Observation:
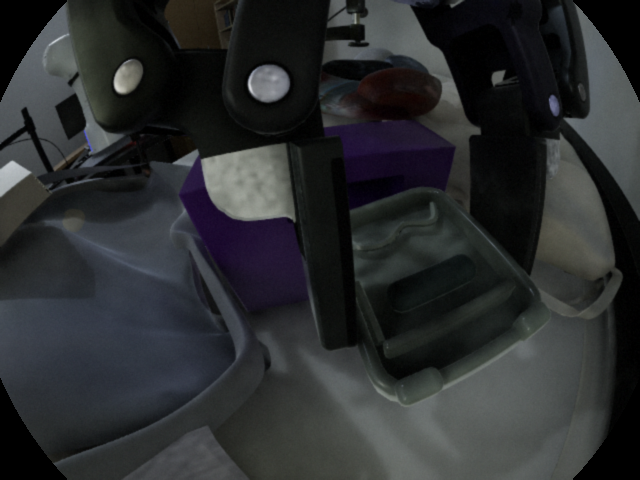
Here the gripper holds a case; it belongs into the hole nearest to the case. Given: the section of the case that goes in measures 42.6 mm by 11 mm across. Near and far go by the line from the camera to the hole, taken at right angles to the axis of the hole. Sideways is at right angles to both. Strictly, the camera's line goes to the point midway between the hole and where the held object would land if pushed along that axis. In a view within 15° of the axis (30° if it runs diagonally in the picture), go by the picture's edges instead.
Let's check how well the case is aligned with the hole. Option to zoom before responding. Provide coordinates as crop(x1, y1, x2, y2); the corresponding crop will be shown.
crop(190, 130, 490, 430)
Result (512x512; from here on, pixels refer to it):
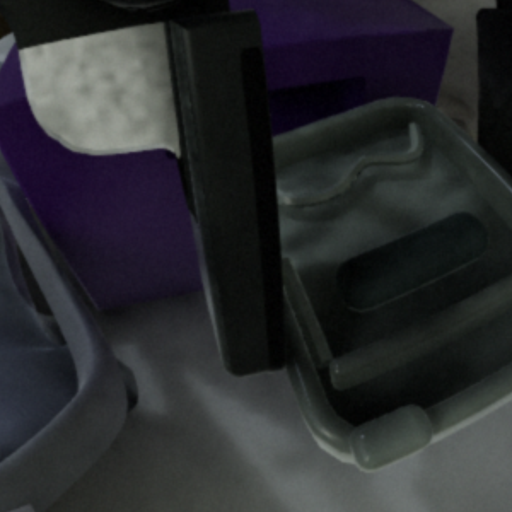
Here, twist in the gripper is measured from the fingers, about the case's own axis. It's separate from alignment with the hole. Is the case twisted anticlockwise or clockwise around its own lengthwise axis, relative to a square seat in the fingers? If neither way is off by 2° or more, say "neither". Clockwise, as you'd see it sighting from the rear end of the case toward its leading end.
anticlockwise
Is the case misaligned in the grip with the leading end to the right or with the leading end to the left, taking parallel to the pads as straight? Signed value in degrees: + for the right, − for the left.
-1.7
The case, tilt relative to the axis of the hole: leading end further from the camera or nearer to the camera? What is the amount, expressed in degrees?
further, 3.8°
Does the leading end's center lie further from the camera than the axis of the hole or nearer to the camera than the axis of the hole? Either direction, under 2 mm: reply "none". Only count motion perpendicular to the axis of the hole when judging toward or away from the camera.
further
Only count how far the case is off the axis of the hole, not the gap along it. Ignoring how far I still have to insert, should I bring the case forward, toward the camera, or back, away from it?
I should bring it forward.
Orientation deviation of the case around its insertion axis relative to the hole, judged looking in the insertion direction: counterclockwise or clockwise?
counterclockwise
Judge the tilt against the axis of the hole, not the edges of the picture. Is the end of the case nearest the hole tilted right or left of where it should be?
left
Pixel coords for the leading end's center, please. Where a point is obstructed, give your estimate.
[321, 140]
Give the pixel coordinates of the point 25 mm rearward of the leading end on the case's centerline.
[382, 229]
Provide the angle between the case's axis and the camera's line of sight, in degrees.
41.6°
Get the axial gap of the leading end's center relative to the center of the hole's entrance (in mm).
8.6 mm
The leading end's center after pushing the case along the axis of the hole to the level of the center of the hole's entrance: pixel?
[306, 115]
